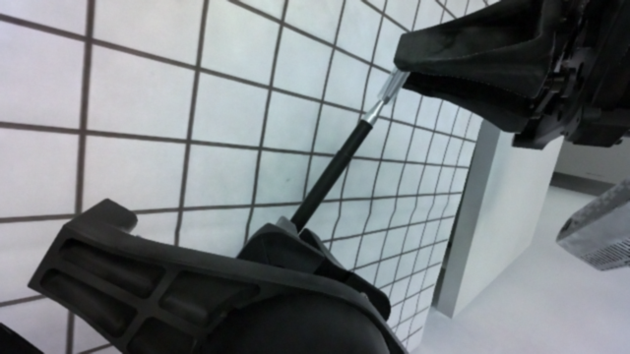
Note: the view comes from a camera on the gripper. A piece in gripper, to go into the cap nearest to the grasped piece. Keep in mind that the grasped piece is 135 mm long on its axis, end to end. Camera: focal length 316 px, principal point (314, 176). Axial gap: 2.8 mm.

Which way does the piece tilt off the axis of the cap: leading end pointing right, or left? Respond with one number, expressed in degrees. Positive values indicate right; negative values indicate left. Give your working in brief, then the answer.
Leading end at (382, 101)
50 mm back along its center line: (331, 173)
If it were straight, that would be at (338, 175)
The difference has a component of 7.2 px left
At about 1.82 px/mm, that's 7.2 / 1.82 = 4.0 mm
Its back end leans asin(4.0 / 50) = 5° that way, so its leading end points right
Final answer: 5
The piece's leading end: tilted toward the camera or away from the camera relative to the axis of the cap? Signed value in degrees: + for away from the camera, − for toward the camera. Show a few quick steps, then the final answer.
If it were straight, the piece would be seen about 61° from end-on
It's seen about 72° from end-on
Its back end leans 72 - 61 = 11° away from the camera, so its leading end points toward the camera
Final answer: -11
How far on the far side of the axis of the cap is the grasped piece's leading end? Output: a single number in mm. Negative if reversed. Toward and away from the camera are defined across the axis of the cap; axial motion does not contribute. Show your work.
Leading end at (382, 101), cap at (384, 99)
Gap along the axis ≈ 2.8 mm
Pushed straight in, it lands at (384, 97)
Its miss has a component of 1.8 px toward the camera
Scale that way ≈ 0.9 px/mm
Offset = 1.8 / 0.9 = 2.0 mm
Final answer: -2.0
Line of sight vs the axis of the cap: 61°
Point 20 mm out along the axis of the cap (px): (368, 127)
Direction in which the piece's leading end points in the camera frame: [0.57, -0.82, 0.00]
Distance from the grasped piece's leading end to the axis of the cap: 2.1 mm
